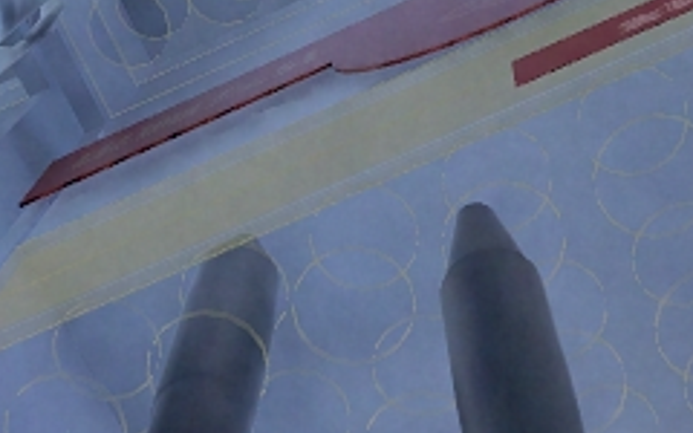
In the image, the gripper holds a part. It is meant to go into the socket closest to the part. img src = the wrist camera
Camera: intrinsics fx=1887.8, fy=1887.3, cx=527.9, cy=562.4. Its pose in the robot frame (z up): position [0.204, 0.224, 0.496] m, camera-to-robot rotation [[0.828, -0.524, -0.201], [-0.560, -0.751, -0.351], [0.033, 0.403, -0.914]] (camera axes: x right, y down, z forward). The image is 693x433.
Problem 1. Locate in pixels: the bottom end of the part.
[473, 212]
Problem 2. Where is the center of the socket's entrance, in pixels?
[503, 243]
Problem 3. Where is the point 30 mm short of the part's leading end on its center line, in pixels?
[515, 402]
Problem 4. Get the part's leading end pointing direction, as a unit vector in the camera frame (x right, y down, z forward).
[-0.15, -0.70, 0.70]
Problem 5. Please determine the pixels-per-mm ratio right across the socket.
9.6
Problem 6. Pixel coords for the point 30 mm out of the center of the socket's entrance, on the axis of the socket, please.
[510, 326]
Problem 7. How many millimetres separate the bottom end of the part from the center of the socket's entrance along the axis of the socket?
Unclear from nearly end-on: roughly 0 to 8 mm. A look from the side would settle it.
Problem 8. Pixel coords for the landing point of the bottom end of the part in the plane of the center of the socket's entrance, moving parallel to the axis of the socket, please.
[473, 204]
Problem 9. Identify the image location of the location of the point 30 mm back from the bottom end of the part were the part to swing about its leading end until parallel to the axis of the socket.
[476, 292]
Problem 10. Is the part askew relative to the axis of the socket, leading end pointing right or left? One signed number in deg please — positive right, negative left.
-7
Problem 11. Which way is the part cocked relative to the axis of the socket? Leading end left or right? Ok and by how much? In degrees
Left, 7 degrees
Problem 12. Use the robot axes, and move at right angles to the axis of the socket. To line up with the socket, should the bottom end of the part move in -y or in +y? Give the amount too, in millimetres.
-y, 5 mm
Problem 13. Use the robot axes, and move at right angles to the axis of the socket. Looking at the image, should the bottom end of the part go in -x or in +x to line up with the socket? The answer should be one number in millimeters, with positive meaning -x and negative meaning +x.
0
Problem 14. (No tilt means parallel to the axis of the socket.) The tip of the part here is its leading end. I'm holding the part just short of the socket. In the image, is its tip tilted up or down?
Up
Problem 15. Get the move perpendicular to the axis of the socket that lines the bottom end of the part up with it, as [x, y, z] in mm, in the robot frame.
[0.2, -5.2, 0.0]
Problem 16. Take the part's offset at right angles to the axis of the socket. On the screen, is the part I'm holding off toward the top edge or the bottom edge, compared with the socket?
top
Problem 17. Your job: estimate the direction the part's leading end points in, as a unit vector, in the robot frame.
[0.11, 0.37, -0.92]
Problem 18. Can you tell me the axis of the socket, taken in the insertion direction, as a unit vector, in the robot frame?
[0.00, 0.00, -1.00]
